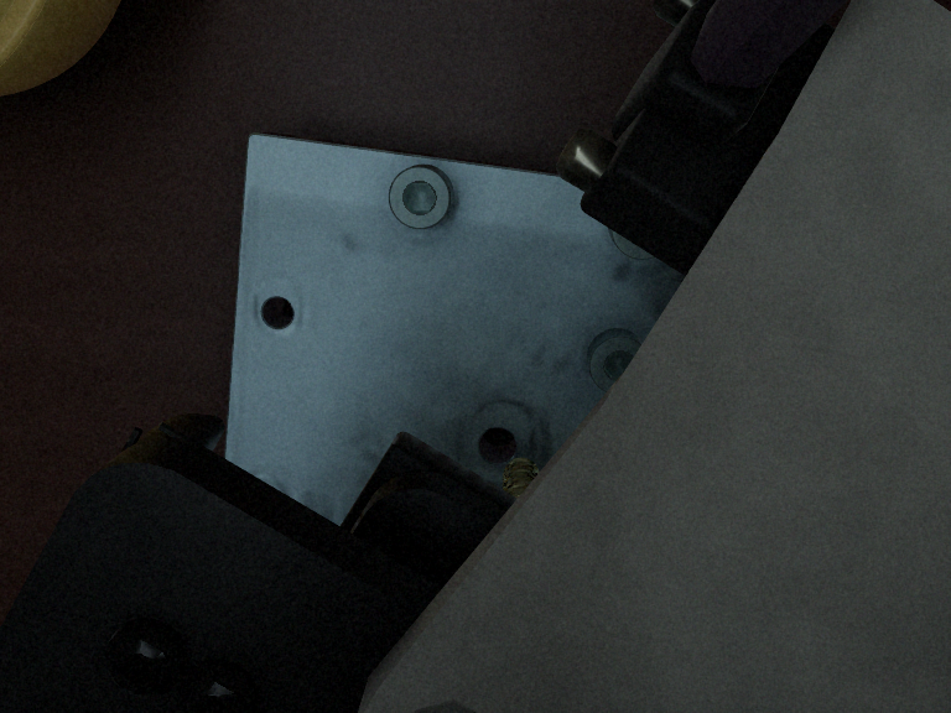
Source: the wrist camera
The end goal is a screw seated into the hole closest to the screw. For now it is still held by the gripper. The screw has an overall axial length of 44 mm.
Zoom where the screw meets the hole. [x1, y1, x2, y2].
[450, 380, 590, 520]
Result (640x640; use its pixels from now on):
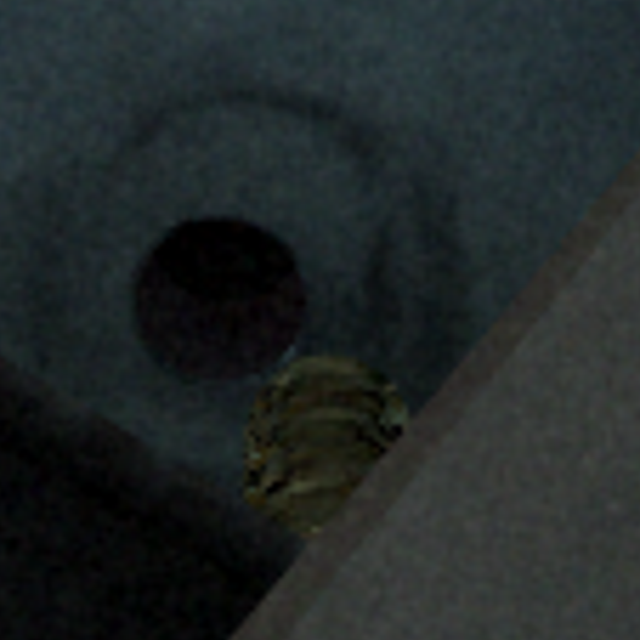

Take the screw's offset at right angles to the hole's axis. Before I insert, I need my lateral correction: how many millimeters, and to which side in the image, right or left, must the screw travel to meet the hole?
6 mm, left

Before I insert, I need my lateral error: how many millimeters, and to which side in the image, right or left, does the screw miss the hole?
6 mm, right

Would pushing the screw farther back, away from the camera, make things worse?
Yes

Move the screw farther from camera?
No
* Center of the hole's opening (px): (220, 302)
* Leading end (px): (335, 420)
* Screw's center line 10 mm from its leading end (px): (333, 496)
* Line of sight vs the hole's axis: 19 degrees
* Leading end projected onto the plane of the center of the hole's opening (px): (335, 391)
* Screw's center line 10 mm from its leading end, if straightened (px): (334, 497)
